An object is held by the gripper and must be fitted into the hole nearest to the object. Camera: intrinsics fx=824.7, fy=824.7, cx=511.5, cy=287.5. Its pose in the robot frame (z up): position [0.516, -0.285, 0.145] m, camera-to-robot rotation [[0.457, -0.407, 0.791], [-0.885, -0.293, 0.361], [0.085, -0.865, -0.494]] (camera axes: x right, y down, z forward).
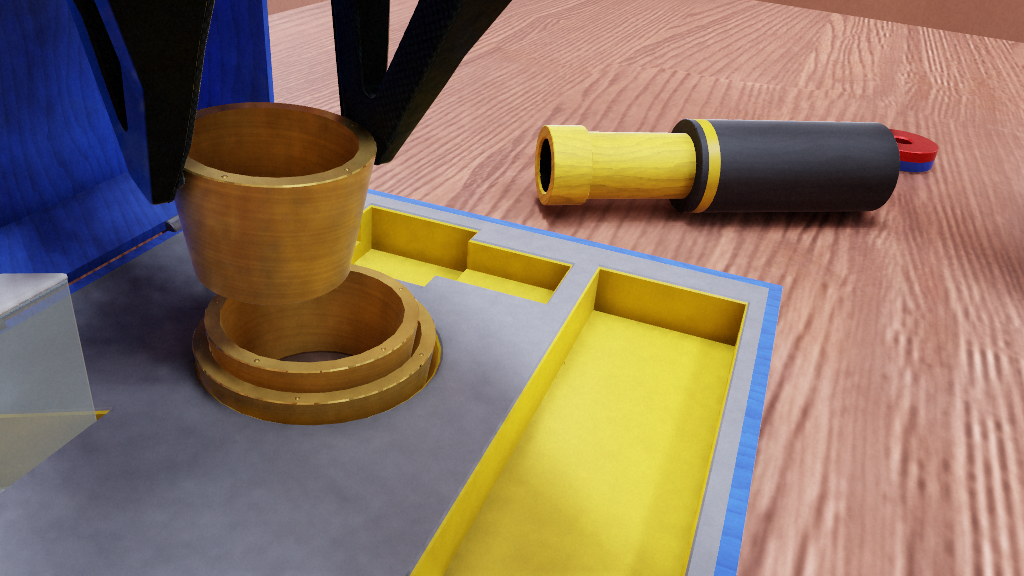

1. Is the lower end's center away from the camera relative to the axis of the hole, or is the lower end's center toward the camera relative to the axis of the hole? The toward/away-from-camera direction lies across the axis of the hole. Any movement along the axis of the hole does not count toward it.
Toward
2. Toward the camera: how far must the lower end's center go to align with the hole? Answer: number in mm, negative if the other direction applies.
-4
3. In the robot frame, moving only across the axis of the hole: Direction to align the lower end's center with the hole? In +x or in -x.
+x
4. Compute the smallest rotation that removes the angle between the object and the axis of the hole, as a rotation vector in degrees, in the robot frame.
[-4, 1, 0]
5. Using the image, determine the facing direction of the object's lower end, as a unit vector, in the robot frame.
[0.01, 0.06, -1.00]
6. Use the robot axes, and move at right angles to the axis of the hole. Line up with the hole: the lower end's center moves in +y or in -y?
-y
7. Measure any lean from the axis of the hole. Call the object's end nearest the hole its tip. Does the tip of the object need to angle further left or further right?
Further right
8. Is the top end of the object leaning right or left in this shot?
Right.
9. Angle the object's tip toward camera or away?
toward
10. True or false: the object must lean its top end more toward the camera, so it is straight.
False
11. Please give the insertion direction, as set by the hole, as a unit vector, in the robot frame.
[0.00, 0.00, -1.00]
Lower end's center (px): [274, 264]
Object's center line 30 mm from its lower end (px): [271, 140]
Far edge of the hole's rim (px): [310, 267]
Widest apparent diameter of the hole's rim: 183 px
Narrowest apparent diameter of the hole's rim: 94 px
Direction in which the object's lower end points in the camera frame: [-0.13, 0.84, 0.53]
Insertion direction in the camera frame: [-0.08, 0.87, 0.49]
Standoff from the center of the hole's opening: 15 mm
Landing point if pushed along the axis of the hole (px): [277, 320]
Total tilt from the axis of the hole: 4 deg
